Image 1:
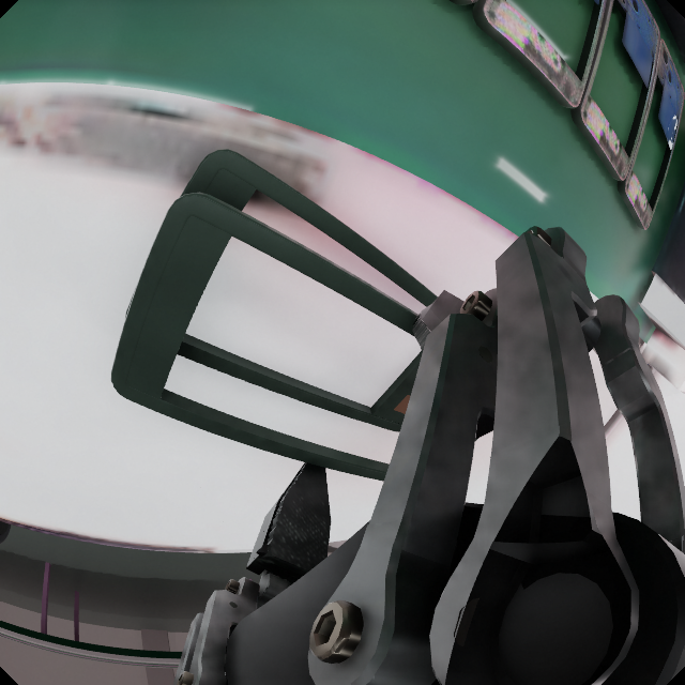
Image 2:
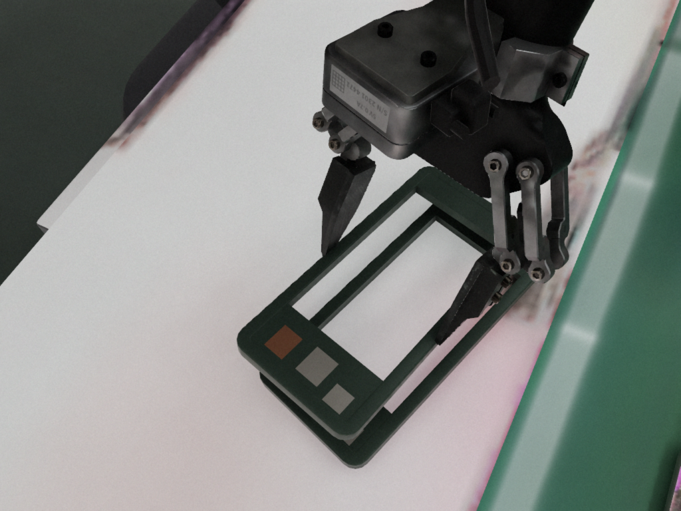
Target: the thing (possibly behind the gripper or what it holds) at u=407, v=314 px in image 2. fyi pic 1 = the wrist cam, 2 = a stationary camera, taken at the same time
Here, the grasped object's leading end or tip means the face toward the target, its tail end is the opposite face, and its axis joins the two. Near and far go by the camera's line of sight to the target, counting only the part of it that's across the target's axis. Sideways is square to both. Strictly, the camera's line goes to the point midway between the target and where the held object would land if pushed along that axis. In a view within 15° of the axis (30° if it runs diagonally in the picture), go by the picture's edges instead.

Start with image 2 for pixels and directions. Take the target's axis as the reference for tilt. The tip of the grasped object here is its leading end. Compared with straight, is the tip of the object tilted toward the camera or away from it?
The tip is tilted 4.4° toward the camera.
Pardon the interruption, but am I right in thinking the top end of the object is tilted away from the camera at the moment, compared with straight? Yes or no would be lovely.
Yes
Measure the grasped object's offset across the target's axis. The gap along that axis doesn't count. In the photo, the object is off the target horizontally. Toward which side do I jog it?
The right side
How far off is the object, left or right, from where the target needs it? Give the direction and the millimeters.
9 mm left
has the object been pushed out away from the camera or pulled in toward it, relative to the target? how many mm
pushed out away from the camera, 6 mm
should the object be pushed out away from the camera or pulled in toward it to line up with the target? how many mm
pulled in toward the camera, 6 mm
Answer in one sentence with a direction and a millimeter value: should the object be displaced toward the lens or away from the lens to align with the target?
It should be displaced 6 mm toward the lens.
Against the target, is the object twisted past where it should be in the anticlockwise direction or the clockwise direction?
anticlockwise
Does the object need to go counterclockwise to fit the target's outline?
No
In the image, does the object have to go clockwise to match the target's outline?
Yes.
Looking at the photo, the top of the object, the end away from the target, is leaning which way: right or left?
right
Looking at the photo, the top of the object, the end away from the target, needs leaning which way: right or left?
left
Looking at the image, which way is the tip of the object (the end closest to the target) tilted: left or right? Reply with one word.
left
